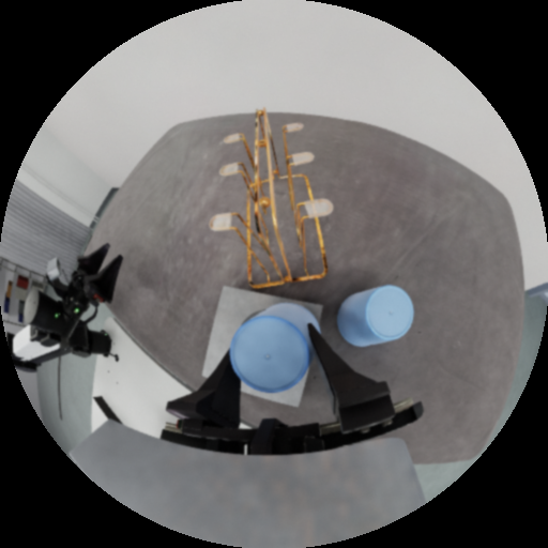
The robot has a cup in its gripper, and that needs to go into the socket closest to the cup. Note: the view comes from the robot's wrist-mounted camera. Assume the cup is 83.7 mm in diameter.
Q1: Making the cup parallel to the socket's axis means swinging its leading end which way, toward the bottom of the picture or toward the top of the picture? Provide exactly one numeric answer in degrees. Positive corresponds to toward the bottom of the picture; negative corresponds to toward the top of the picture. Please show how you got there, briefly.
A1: Leading end at [286, 336]
50 mm back along its center line: [280, 343]
If it were straight, that would be at [279, 338]
The difference has a component of 4.8 px toward the bottom of the picture
At about 1.02 px/mm, that's 4.8 / 1.02 = 4.7 mm
Its back end leans asin(4.7 / 50) = 5° that way, so its leading end points toward the top of the picture
Answer: 5

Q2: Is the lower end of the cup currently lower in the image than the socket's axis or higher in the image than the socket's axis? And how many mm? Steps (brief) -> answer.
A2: Leading end at [286, 336], socket at [268, 341]
Gap along the axis ≈ 8.0 mm
Pushed straight in, it lands at [287, 336]
Its miss has a component of 5.5 px toward the top of the picture
Scale that way ≈ 0.77 px/mm
Offset = 5.5 / 0.77 = 7.1 mm
Answer: Higher, 7.1 mm
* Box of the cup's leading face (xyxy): [253, 302, 320, 368]
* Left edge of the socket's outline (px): [236, 340]
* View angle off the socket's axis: 13 degrees
